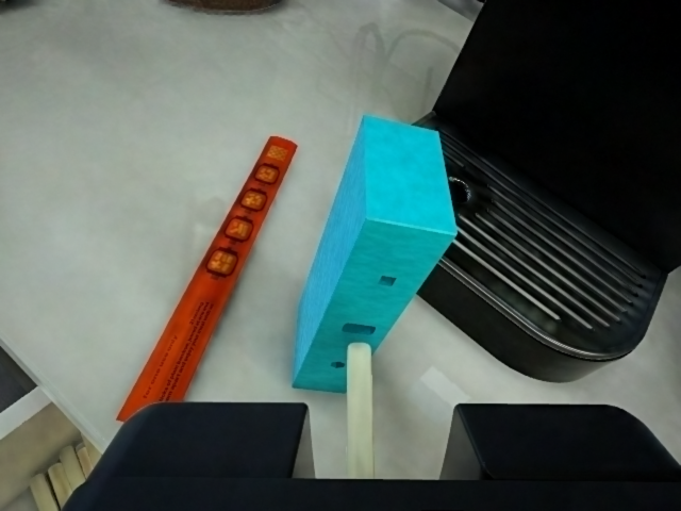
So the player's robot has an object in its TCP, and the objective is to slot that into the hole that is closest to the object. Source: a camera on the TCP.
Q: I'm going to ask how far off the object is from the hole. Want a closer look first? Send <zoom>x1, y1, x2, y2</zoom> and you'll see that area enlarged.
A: <zoom>290, 300, 420, 430</zoom>
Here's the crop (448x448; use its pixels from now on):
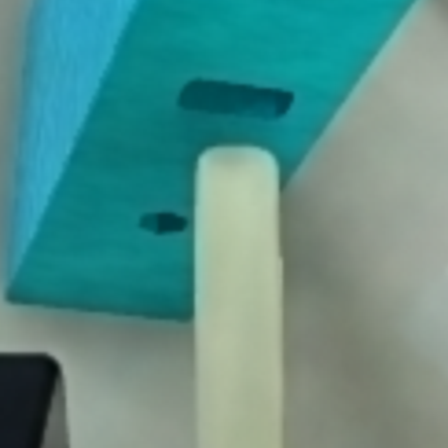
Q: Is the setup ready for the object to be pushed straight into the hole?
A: No. Roll the object 14 deg clockwise, as seen from its tail end. Then push it straight in.
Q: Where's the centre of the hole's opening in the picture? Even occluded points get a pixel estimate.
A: [235, 99]
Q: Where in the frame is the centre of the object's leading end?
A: [236, 149]
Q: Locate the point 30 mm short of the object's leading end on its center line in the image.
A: [240, 414]
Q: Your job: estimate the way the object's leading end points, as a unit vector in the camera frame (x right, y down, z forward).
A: [0.01, -0.80, 0.59]
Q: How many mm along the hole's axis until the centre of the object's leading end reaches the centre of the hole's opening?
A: 6.7 mm
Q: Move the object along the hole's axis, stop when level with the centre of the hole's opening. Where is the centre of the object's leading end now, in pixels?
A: [236, 98]
